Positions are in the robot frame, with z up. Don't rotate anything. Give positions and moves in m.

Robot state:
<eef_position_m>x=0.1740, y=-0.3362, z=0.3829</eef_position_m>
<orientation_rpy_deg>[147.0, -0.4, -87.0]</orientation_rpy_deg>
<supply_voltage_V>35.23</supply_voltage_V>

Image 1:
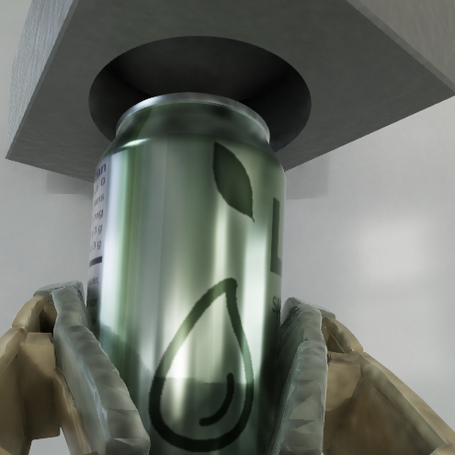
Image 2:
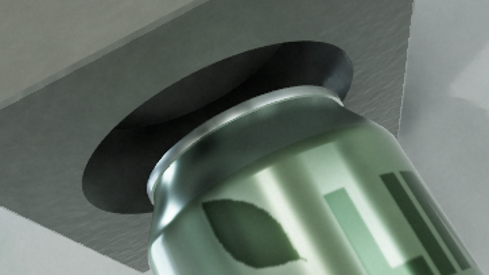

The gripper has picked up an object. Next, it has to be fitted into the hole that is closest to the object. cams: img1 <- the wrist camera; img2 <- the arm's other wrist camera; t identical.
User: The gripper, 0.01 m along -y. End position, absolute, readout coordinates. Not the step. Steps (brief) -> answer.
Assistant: Now at x=0.1740, y=-0.3362, z=0.3829
Move by x=0.0000, y=-0.0100, z=0.0000
x: 0.1740 + 0.0000 = 0.1740
y: -0.3362 - 0.0100 = -0.3462
z: 0.3829 + 0.0000 = 0.3829
Answer: x=0.1740, y=-0.3462, z=0.3829
